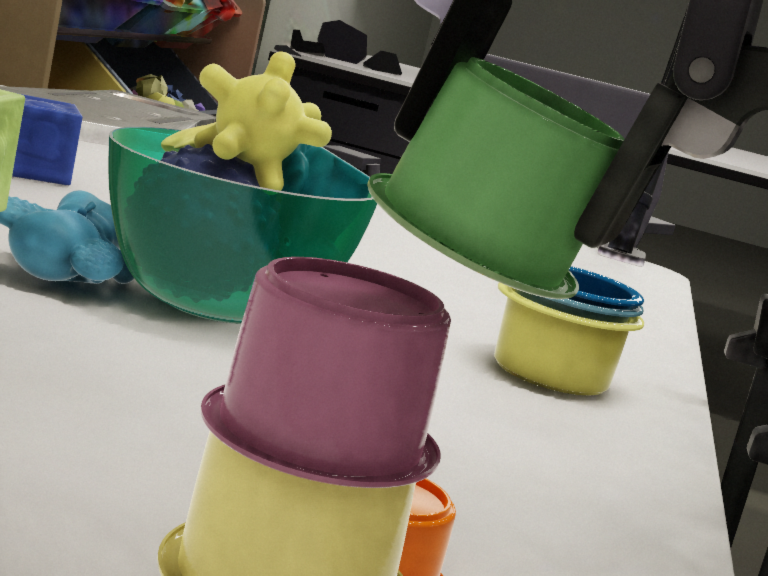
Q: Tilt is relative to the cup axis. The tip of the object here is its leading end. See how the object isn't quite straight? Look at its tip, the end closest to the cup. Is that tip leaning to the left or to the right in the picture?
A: Left
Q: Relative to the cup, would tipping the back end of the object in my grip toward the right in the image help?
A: No
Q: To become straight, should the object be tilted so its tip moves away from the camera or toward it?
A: It should be tilted so its tip moves toward the camera.
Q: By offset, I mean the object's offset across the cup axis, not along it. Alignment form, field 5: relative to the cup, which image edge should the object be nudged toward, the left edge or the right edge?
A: Left edge
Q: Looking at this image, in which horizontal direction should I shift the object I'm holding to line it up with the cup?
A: To the left.
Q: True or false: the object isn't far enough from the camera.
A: False
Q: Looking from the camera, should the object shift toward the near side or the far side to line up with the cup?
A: Near side
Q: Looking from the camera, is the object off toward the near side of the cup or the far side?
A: Far side
